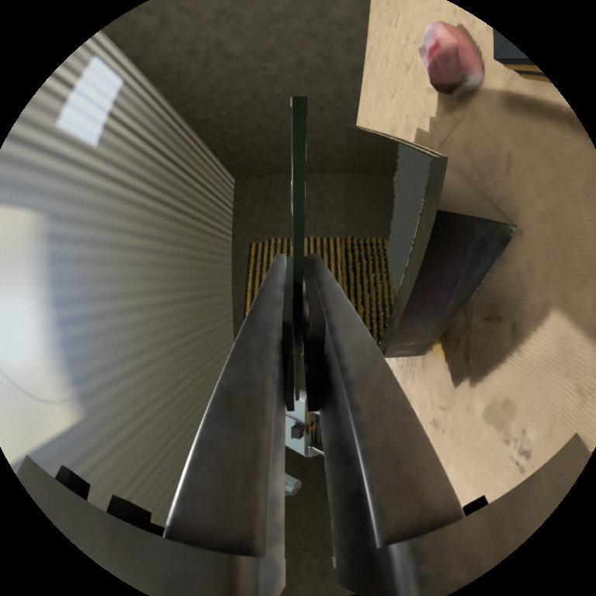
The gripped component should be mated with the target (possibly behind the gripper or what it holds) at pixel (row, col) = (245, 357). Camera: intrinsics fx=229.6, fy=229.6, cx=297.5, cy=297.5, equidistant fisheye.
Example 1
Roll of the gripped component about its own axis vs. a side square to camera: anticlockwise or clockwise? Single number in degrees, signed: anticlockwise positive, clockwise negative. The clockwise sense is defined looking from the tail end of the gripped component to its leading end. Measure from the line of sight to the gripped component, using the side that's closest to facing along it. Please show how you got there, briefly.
Across its leading end, its midline runs from (296, 311) to (297, 102)
Square to the camera, that would run from (298, 346) to (295, 119)
So it's rolled about 31° clockwise
Final answer: -31

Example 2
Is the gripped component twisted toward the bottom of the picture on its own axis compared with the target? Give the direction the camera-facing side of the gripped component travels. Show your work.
Across its leading end, its midline runs from (296, 311) to (297, 102)
Matched to the target, that would run from (296, 314) to (297, 102)
So it's rolled about 3° toward the bottom of the picture
Final answer: yes

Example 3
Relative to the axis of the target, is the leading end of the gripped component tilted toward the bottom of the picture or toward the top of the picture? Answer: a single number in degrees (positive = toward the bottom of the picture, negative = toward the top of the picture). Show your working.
Leading end at (296, 232)
10 mm back along its center line: (281, 233)
If it were straight, that would be at (281, 233)
The difference has a component of 0.1 px toward the top of the picture
At about 1.54 px/mm, that's 0.1 / 1.54 = 0.1 mm
Its tail end leans asin(0.1 / 10) = 1° that way, so its leading end points toward the bottom of the picture
Final answer: 1

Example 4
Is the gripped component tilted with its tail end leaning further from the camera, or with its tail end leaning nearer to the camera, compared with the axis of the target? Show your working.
If it were straight, the gripped component would be seen about 94° from end-on
It's seen about 89° from end-on
Its tail end leans 94 - 89 = 5° nearer to the camera, so its leading end points further from the camera
Final answer: nearer

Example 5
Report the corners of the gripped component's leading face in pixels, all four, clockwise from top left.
(295, 104), (307, 95), (299, 400), (295, 256)

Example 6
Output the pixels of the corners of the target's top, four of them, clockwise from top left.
(346, 124), (432, 154), (355, 399), (340, 266)

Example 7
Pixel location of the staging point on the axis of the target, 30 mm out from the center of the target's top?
(316, 245)

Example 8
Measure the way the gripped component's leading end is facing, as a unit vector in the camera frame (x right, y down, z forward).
[1.00, -0.02, 0.02]

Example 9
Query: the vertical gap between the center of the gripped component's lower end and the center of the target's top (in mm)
42.2

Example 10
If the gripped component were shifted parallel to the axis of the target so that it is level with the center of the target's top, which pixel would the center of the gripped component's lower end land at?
(362, 233)
